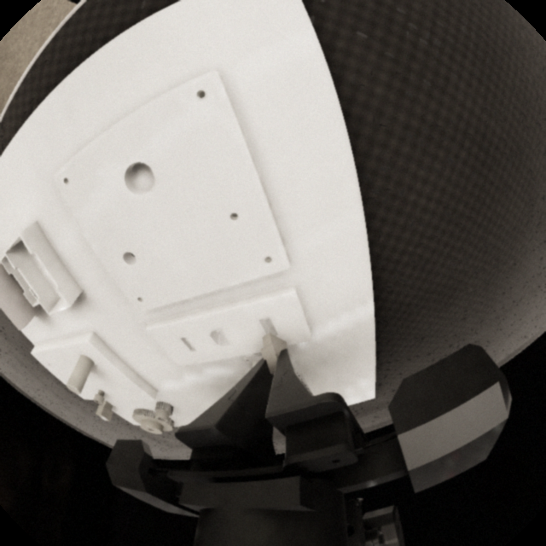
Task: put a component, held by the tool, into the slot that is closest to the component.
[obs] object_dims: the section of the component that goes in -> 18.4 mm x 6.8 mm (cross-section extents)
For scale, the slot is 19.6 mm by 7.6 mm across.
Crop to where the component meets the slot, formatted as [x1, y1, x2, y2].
[240, 290, 340, 390]
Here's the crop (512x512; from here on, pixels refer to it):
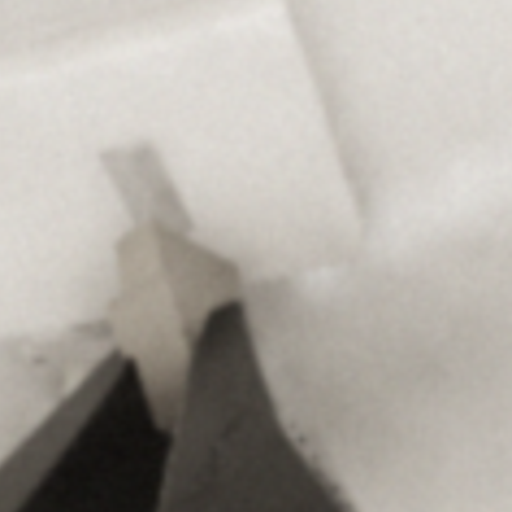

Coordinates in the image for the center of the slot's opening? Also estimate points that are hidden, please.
[148, 194]

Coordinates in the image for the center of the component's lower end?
[177, 253]

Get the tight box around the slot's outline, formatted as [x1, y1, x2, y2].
[95, 139, 197, 245]

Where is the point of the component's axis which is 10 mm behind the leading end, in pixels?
[187, 317]

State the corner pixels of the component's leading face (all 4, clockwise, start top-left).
[114, 240], [153, 217], [238, 265], [200, 286]

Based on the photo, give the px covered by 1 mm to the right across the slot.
7.5

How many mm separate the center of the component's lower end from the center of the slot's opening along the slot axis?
4 mm

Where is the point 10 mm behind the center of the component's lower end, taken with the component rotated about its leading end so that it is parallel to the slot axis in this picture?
[180, 312]

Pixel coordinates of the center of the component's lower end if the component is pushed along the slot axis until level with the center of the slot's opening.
[176, 230]

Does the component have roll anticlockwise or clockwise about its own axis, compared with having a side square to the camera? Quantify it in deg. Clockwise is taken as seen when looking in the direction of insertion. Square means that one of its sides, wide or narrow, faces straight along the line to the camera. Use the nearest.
anticlockwise, 35 degrees

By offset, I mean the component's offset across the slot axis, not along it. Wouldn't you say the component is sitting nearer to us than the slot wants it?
No

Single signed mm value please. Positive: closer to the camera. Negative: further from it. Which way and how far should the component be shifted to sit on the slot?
8

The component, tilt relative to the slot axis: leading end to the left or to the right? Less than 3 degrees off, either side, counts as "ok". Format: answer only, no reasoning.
left

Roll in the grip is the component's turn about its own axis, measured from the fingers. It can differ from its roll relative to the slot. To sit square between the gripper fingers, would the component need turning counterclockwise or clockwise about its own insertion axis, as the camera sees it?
Clockwise

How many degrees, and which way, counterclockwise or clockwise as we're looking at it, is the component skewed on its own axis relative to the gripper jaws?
12 degrees counterclockwise

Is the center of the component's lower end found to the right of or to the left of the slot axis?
right

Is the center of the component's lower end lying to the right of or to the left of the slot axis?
right

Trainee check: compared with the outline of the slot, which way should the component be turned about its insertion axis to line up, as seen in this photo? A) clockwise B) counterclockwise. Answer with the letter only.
A
